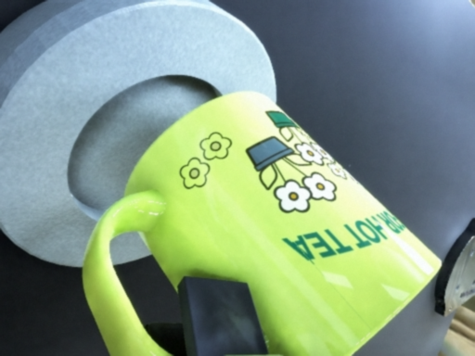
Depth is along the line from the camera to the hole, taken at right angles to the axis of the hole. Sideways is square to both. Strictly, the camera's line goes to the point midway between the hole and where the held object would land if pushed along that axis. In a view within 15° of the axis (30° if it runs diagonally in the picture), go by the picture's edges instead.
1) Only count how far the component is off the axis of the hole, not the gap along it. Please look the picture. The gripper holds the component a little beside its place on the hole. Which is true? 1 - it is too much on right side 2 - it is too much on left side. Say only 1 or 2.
1
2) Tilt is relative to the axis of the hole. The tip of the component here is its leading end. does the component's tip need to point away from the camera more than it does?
yes
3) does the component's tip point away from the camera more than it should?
no
